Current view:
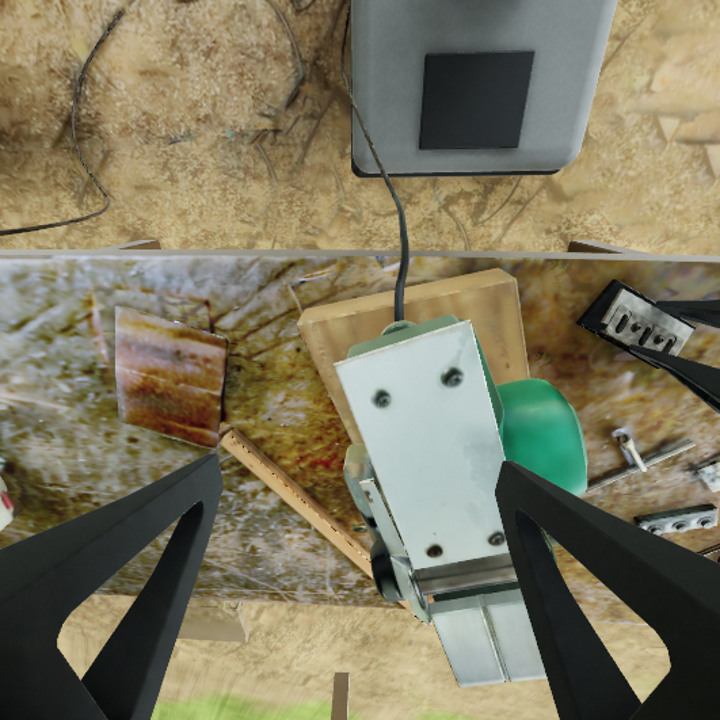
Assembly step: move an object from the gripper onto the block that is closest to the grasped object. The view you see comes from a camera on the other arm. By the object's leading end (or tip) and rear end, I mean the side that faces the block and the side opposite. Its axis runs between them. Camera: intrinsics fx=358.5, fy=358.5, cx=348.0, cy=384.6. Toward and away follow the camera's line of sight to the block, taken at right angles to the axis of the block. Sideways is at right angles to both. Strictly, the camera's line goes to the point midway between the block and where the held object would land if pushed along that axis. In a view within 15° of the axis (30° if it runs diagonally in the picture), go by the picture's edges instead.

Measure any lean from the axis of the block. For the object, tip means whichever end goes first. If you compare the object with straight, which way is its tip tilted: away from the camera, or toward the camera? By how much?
Toward the camera, 6 degrees

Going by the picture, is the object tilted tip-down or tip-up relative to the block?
tip-down
